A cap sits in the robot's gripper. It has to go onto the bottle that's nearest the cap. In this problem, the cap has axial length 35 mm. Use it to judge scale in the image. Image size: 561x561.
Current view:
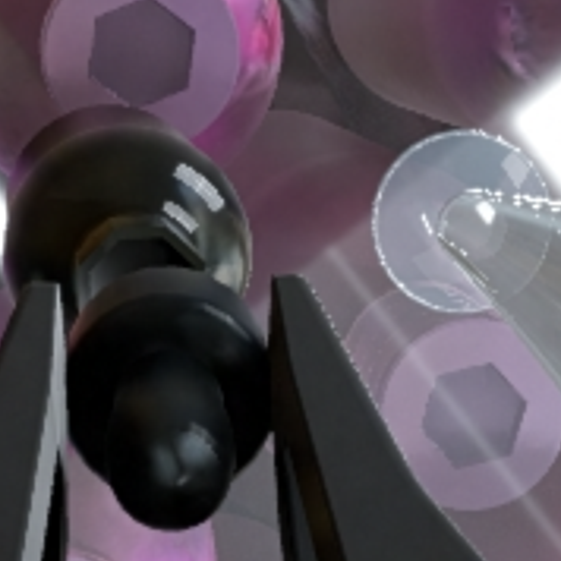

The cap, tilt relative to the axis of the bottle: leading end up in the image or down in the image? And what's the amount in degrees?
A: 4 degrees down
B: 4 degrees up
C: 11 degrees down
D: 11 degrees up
B
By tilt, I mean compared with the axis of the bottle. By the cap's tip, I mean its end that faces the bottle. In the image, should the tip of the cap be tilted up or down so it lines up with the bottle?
down
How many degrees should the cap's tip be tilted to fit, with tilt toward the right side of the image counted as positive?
-5°
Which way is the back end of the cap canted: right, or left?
It's canted left.
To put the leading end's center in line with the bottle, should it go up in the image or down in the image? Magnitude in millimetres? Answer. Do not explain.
Up, 2.2 mm
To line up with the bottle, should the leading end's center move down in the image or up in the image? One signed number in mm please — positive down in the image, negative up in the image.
-2.2
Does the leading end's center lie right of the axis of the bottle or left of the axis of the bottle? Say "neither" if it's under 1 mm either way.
neither
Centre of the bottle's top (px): (142, 290)
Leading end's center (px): (166, 363)
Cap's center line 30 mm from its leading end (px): (170, 466)
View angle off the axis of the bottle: 12 degrees
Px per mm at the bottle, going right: 7.9
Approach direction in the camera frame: [-0.08, -0.04, 1.00]
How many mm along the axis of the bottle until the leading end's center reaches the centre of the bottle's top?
Unclear when looking along the axis: about 16 to 38 mm. A look from the side would settle it.
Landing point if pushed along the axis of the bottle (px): (144, 307)
